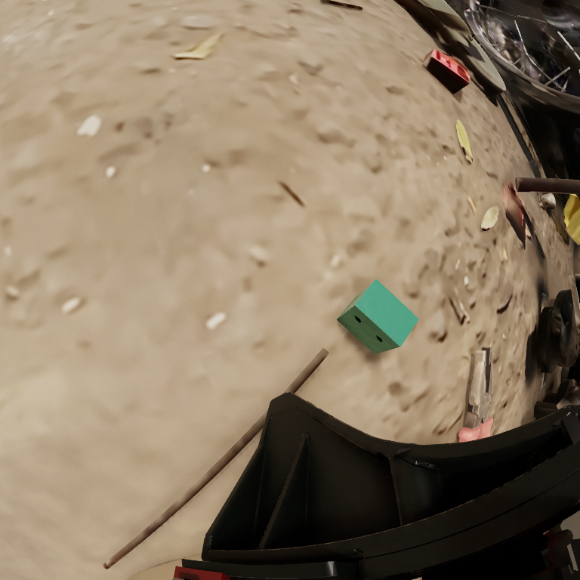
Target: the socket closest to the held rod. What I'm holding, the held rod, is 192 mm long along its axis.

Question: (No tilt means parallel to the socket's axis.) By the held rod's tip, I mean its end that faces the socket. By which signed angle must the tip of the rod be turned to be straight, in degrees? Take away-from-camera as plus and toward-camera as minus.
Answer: +5°

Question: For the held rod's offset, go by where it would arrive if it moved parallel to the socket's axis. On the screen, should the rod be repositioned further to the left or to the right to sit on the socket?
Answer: It should be repositioned further to the right.
